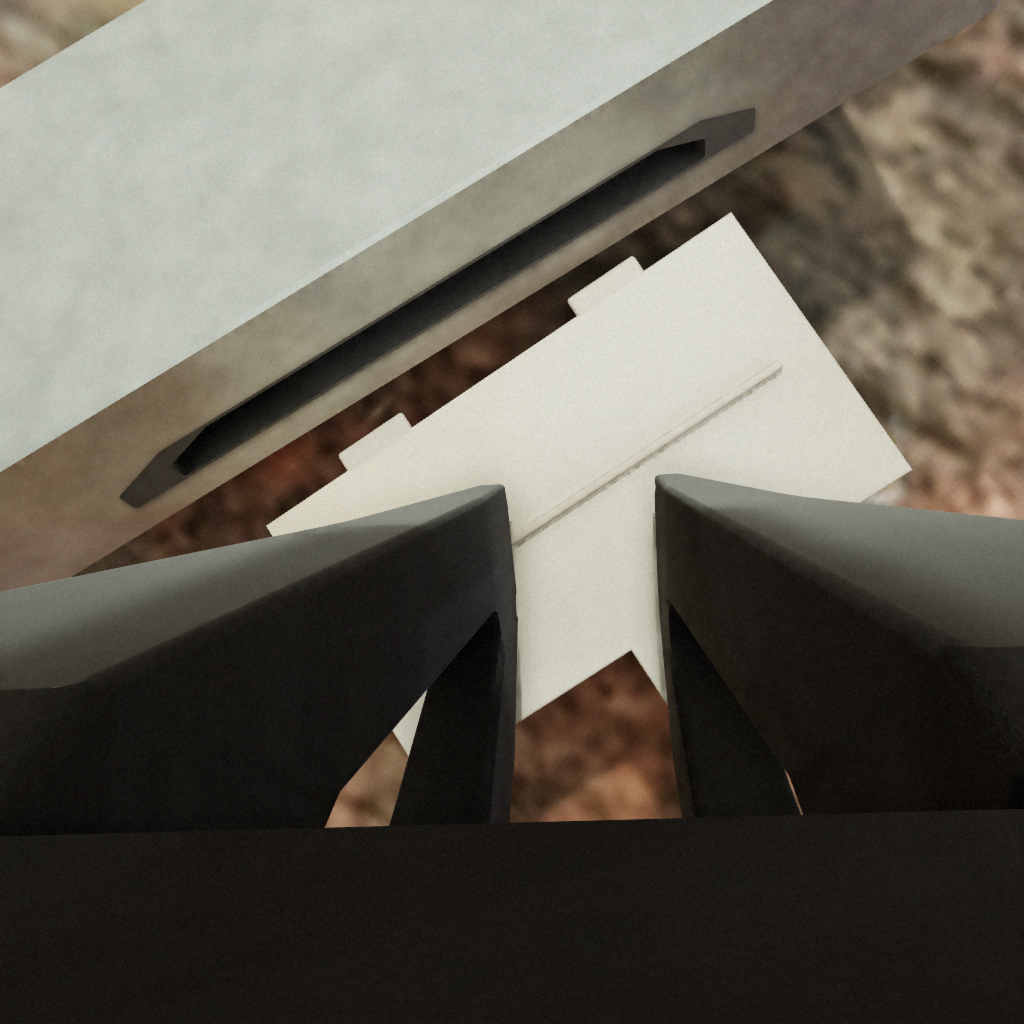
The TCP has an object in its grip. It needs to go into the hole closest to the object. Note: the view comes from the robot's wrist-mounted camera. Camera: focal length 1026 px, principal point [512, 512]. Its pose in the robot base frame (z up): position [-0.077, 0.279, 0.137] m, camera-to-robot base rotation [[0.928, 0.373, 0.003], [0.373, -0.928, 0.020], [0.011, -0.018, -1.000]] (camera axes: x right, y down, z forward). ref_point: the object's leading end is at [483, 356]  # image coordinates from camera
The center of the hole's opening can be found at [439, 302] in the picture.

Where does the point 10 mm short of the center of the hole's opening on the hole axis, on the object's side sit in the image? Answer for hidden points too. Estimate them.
[490, 379]
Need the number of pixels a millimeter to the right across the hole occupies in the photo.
10.5
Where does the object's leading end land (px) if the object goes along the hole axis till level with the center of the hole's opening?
[472, 340]
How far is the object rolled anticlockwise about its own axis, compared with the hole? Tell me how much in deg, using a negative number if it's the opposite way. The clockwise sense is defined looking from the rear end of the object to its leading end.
6
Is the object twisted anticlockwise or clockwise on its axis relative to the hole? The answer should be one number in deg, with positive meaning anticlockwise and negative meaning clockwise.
6
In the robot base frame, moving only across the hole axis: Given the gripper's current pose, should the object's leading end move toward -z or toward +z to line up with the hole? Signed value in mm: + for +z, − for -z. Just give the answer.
8.5
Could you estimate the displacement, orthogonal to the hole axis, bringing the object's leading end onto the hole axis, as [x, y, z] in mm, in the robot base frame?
[-3.5, 0.8, 8.5]
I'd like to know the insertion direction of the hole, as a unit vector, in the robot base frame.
[-0.75, 0.55, -0.36]
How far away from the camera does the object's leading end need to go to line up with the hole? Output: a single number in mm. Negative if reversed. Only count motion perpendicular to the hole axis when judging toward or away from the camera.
-9.2
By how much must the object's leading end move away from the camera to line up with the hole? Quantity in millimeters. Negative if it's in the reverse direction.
-9.2
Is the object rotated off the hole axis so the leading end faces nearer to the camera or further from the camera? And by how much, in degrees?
16° nearer
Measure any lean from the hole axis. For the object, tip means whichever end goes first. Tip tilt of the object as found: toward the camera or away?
As found, the tip is tilted 16° toward the camera.
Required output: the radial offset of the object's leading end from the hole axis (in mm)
9.2
